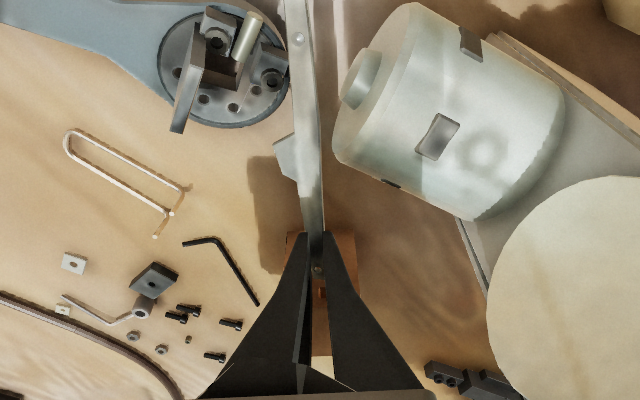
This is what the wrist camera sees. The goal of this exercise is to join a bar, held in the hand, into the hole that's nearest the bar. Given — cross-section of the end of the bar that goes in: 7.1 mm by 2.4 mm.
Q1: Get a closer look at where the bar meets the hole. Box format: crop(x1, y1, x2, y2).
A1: crop(280, 210, 380, 310)
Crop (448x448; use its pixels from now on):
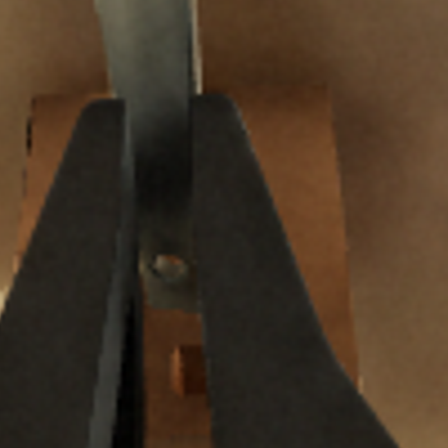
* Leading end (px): (180, 303)
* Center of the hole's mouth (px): (232, 368)
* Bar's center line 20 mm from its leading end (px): (162, 126)
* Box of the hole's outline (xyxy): [172, 342, 294, 396]
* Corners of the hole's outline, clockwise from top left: (172, 346), (291, 342), (294, 391), (172, 396)
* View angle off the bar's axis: 45 deg
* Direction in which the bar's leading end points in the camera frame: [0.07, 0.82, 0.57]
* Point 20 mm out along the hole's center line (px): (223, 197)
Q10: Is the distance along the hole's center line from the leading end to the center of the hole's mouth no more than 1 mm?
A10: No
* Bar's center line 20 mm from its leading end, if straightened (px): (167, 124)
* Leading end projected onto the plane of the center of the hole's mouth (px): (184, 358)
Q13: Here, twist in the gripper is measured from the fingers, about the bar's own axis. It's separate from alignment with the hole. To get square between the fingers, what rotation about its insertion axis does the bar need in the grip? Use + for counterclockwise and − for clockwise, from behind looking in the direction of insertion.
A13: 14°
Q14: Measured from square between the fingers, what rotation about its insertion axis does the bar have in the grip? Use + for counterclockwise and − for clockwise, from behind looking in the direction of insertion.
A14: -14°
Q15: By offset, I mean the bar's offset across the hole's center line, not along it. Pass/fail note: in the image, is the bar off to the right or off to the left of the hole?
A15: Off to the left
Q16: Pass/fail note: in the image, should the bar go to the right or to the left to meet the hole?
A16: To the right
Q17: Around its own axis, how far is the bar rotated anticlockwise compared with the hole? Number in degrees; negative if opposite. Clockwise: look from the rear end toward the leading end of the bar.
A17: -13
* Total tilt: 1 deg
